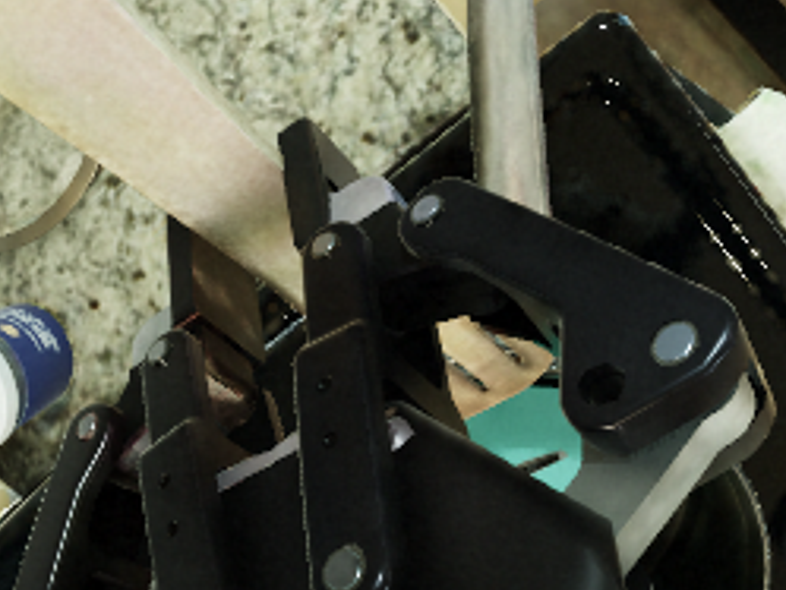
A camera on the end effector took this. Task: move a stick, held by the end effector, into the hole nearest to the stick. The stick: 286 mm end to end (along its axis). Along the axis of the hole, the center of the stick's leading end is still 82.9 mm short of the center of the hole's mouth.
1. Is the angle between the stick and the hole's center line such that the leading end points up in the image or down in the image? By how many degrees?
down, 10°

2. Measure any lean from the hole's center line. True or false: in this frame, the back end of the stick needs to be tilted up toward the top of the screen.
False

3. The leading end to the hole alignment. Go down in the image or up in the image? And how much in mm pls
down, 22.8 mm
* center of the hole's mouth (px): (499,480)
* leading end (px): (498,400)
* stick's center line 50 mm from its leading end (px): (429,346)
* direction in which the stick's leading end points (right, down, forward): [0.37, 0.38, 0.85]
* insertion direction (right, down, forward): [0.16, 0.22, 0.96]
